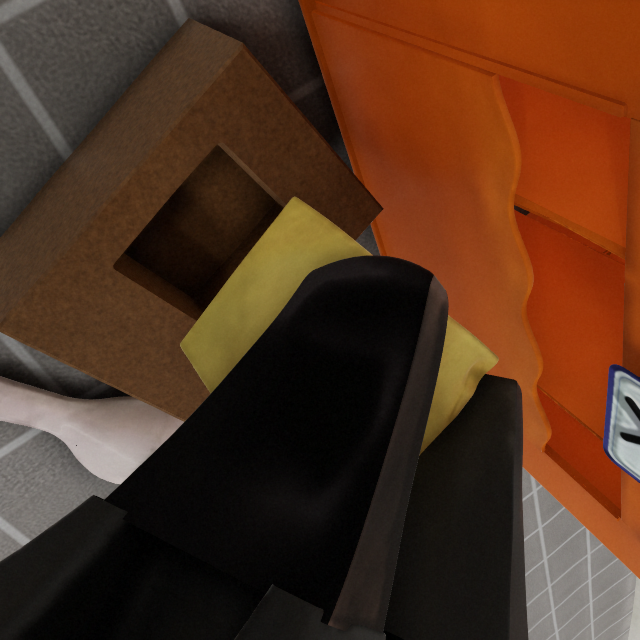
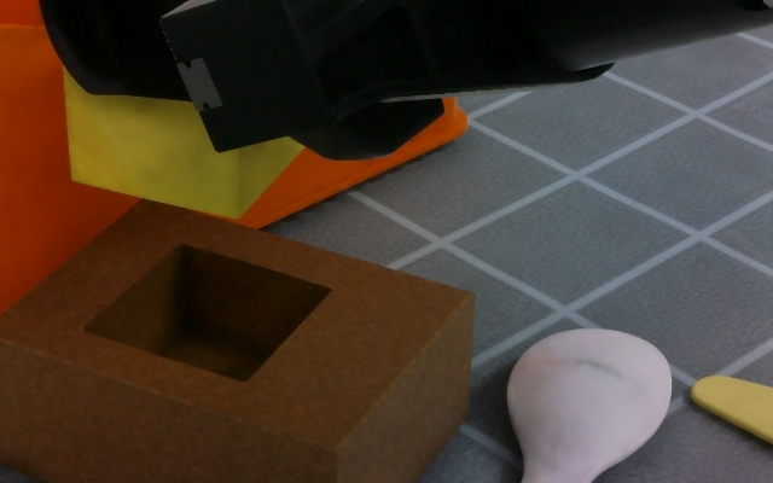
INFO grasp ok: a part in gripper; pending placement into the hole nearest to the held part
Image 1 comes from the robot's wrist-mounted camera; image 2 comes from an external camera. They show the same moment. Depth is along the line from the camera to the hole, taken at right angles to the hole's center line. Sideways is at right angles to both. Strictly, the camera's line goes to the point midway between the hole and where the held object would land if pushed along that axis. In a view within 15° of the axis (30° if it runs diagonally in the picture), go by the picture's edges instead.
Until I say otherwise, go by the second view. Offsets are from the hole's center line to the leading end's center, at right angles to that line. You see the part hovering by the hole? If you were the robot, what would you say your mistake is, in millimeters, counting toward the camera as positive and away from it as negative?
-1 mm
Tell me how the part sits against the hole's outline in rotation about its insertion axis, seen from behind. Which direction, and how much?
Counterclockwise, 4.2 degrees
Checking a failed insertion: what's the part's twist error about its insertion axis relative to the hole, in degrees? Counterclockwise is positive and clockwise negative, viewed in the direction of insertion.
4.2°
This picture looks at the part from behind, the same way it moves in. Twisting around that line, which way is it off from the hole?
Counterclockwise.
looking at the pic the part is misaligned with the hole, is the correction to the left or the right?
to the right
